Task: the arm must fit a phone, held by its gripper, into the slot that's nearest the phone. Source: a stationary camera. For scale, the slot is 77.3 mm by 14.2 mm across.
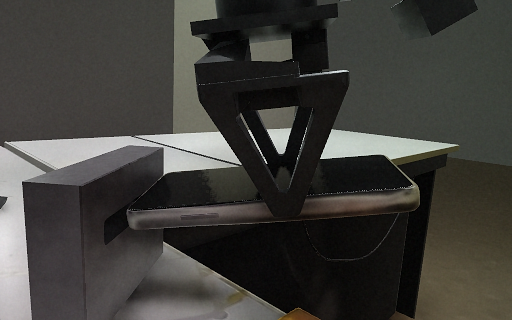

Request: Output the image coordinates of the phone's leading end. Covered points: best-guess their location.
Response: (147, 197)
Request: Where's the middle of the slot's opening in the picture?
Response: (134, 210)
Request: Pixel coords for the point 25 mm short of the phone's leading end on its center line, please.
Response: (184, 194)
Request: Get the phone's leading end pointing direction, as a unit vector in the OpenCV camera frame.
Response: [-0.99, 0.09, 0.11]
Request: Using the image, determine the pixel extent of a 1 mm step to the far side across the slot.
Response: 0.6
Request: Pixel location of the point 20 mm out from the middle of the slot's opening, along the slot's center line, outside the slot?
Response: (166, 212)
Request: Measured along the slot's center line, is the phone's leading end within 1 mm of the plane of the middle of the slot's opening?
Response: yes
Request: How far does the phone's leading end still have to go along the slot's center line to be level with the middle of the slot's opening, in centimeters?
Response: 0.1 cm
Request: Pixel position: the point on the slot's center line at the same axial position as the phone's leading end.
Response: (136, 210)
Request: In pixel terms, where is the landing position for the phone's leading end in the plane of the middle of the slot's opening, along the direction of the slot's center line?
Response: (146, 197)
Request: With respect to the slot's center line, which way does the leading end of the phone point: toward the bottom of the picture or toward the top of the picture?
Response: down
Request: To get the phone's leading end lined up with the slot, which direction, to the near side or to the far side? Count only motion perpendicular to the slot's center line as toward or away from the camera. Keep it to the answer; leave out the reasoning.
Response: near side
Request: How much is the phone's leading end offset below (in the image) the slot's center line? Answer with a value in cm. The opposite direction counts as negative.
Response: -0.8
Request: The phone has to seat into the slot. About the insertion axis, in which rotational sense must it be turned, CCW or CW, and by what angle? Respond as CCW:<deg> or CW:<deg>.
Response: CW:5
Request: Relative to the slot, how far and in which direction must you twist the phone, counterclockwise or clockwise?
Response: Twist it 5° clockwise.
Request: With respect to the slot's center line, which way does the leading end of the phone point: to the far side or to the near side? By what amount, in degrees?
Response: 4° to the far side
